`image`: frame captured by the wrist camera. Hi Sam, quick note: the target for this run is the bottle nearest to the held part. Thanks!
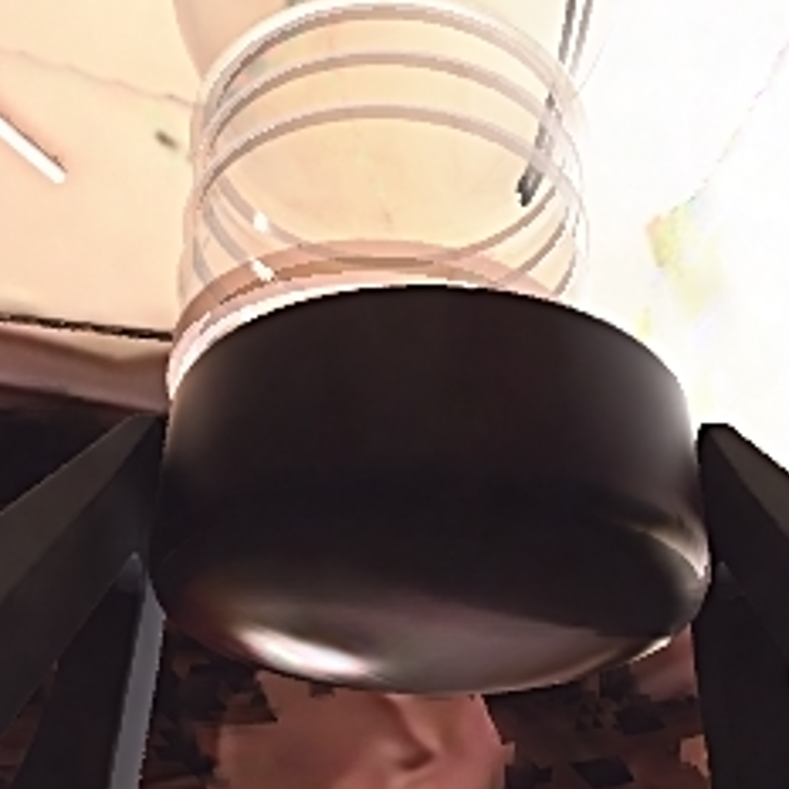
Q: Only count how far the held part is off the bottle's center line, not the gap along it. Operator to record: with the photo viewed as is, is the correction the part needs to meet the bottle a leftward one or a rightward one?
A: Leftward
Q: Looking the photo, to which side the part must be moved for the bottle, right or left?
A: Left
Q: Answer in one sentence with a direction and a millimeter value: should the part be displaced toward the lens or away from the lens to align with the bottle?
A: It should be displaced 2.8 mm away from the lens.
